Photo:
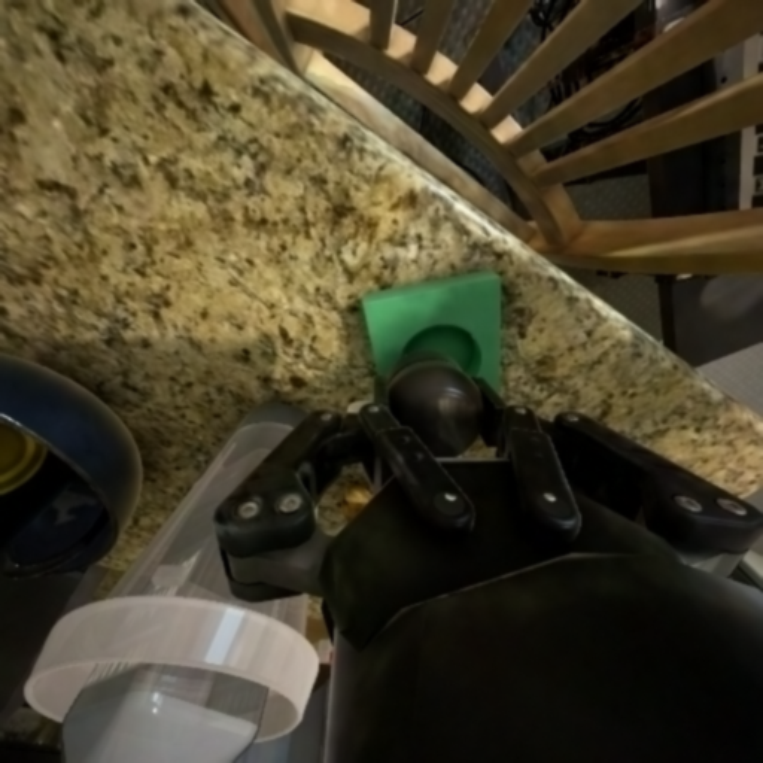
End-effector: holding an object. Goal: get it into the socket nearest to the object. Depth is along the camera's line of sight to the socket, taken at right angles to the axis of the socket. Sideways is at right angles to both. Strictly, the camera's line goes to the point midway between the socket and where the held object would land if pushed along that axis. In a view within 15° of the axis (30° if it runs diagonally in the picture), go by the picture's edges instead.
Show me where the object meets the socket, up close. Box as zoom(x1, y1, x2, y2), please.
zoom(310, 280, 520, 490)
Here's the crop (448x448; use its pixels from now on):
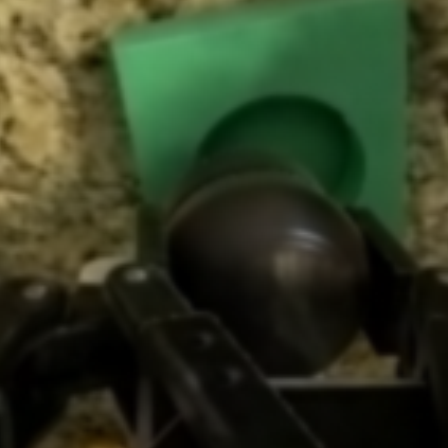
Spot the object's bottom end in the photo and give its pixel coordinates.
(242, 226)
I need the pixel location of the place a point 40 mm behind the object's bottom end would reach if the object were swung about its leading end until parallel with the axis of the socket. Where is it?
(267, 316)
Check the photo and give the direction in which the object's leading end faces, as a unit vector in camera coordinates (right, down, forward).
[-0.03, -0.48, 0.88]
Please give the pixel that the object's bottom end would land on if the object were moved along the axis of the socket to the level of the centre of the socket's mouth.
(233, 191)
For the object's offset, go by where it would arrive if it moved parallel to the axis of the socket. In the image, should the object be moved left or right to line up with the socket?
Right
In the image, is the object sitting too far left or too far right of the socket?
Left
